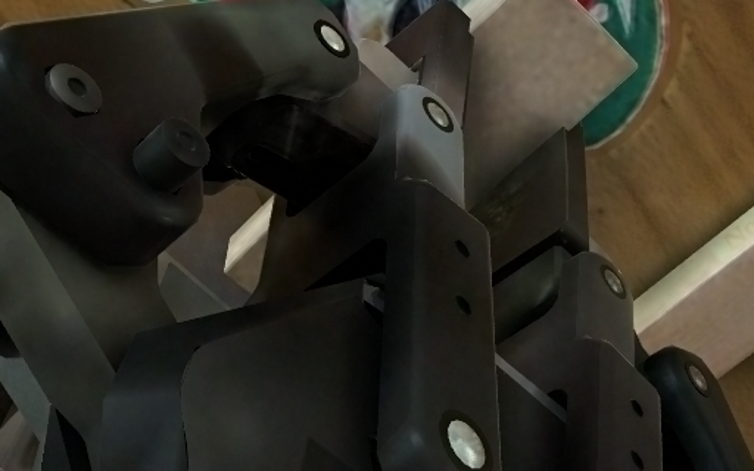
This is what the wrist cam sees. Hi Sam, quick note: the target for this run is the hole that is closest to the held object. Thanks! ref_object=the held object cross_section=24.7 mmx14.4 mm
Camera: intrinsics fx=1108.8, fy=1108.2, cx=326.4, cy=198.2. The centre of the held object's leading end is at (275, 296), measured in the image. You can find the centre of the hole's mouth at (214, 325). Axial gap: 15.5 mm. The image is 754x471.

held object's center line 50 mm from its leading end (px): (470, 111)
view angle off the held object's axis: 68°
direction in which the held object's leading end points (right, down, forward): [-0.69, 0.67, 0.28]
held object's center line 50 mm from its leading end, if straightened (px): (473, 115)
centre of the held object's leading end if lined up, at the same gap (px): (269, 274)
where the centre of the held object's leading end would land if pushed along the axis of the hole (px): (219, 346)
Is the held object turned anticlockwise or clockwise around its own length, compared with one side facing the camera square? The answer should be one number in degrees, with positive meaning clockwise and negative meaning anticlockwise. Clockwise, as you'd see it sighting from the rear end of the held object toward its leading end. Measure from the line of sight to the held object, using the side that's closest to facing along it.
-18
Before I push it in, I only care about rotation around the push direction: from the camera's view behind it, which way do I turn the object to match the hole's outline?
Clockwise
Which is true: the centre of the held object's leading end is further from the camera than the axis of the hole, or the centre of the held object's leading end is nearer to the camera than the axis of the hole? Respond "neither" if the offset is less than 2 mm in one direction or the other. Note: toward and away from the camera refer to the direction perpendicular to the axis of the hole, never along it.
nearer
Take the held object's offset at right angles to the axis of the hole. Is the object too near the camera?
Yes
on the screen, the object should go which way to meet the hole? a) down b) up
b
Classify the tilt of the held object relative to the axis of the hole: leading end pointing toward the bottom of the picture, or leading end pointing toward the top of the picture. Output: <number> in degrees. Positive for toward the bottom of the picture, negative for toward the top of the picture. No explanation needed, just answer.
1
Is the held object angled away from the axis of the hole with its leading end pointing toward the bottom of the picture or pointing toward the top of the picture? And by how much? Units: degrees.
down, 1°
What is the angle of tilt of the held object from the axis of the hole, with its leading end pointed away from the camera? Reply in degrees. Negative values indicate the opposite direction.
-1
